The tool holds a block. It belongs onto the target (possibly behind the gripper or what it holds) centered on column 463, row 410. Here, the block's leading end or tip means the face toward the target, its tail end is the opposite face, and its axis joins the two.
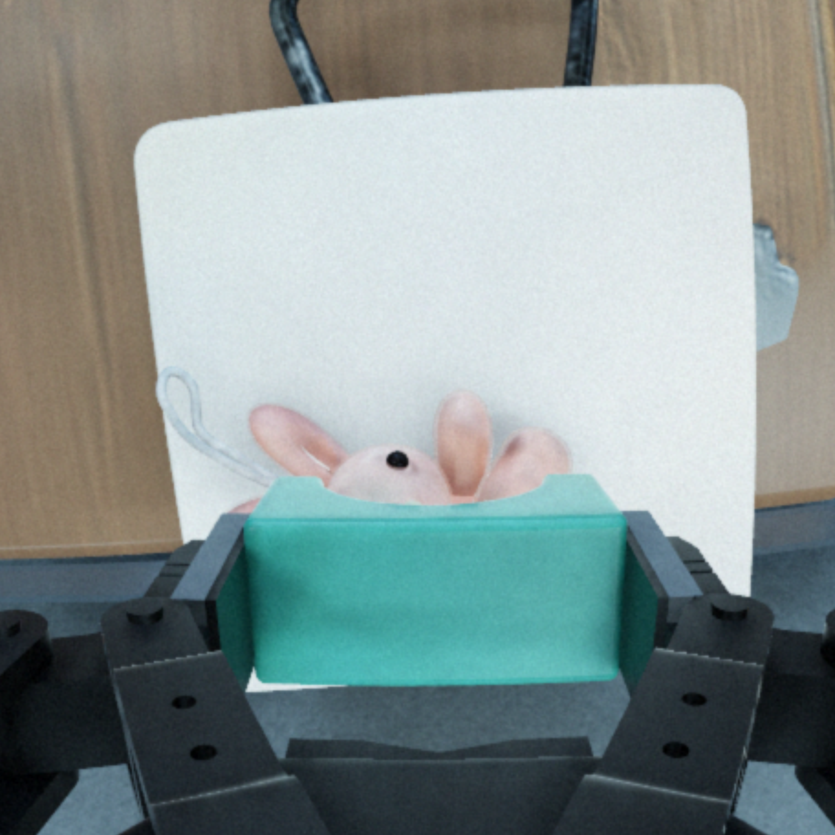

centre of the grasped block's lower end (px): (434, 548)
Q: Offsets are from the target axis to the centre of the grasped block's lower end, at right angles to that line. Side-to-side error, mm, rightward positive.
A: -9 mm
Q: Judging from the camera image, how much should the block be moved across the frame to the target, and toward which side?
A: 9 mm toward the right
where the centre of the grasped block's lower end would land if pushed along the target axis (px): (432, 468)
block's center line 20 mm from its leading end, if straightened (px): (435, 592)
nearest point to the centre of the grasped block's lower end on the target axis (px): (475, 474)
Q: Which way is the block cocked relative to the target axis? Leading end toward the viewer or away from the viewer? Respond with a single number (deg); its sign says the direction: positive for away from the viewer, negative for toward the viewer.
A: 3
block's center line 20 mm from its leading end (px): (435, 586)
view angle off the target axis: 13°
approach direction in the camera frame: [0.02, -0.21, 0.98]
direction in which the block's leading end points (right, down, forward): [0.01, -0.15, 0.99]
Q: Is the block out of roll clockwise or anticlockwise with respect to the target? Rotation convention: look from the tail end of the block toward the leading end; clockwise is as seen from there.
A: clockwise
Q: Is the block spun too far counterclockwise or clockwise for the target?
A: Clockwise
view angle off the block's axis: 19°
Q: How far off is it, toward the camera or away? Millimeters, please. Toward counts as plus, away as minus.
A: -14 mm
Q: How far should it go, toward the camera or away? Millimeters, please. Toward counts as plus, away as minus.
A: +14 mm
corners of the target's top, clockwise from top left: (129, 128), (745, 81), (747, 653), (210, 695)
